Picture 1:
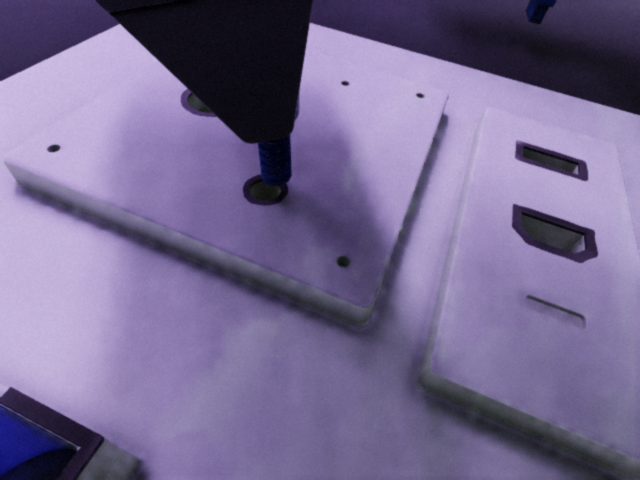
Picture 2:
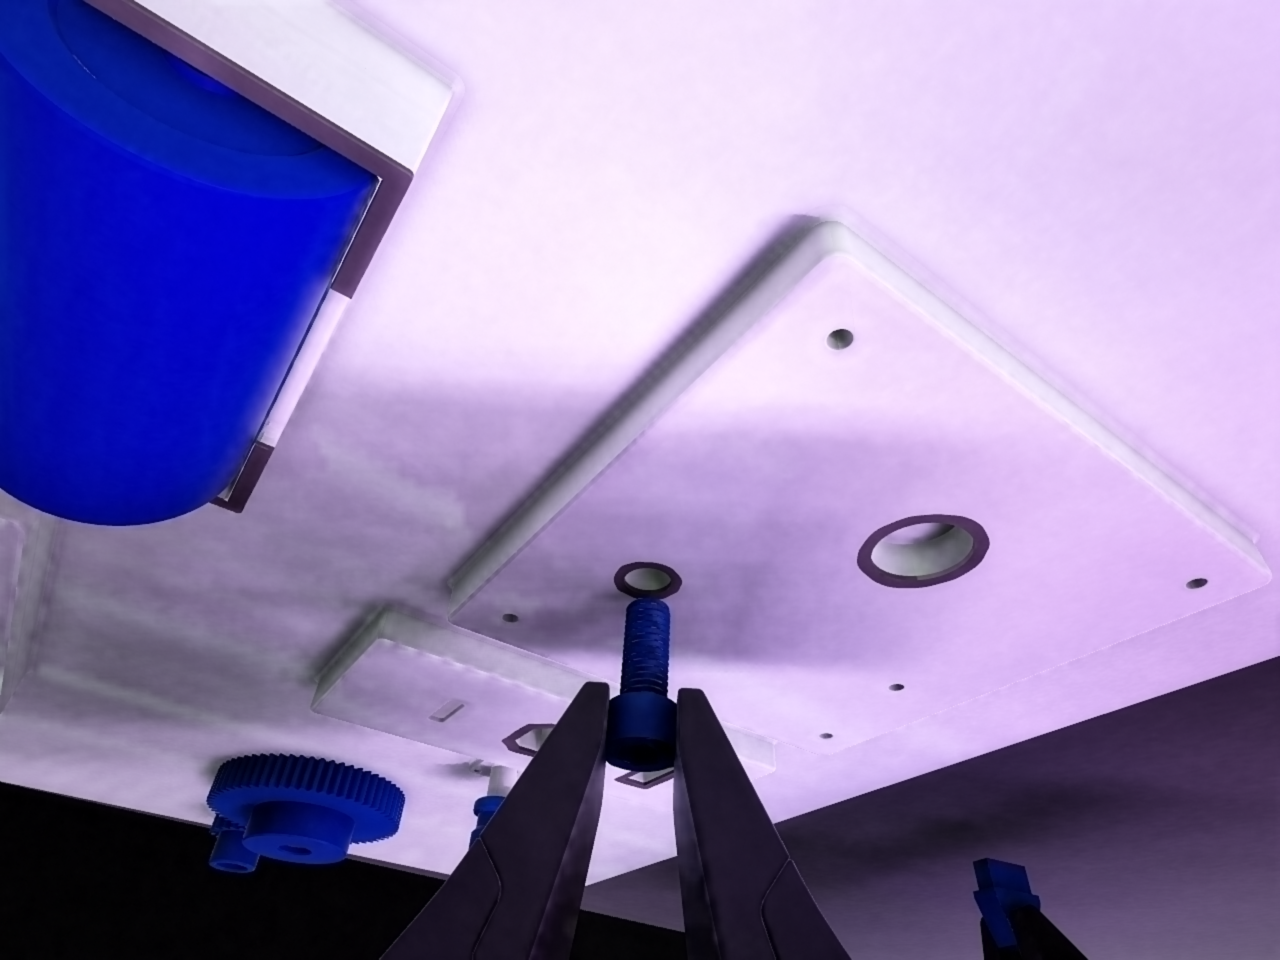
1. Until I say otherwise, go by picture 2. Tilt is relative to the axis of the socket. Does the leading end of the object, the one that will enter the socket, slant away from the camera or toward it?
away
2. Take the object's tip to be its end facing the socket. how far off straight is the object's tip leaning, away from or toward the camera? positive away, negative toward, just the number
+3.8°
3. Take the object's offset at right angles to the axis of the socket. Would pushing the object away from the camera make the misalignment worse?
Yes
